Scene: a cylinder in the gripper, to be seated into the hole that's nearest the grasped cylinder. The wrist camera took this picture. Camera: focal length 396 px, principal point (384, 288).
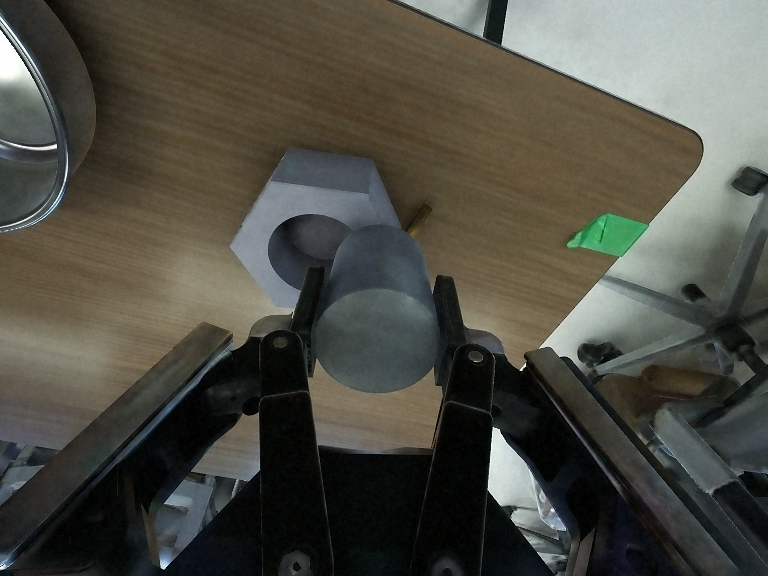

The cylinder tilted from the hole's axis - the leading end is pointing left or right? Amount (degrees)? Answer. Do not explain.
right, 1.4°
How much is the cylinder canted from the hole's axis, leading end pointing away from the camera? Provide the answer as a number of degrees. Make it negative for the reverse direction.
11.2
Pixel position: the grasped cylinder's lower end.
(379, 267)
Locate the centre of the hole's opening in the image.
(317, 257)
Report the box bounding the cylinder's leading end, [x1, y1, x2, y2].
[334, 224, 425, 306]
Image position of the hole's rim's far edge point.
(314, 294)
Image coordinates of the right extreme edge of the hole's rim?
(365, 264)
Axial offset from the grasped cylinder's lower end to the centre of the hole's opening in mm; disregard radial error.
5.8 mm
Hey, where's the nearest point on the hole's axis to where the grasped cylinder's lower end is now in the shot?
(315, 264)
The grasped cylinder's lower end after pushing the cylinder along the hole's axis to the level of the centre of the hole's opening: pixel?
(380, 260)
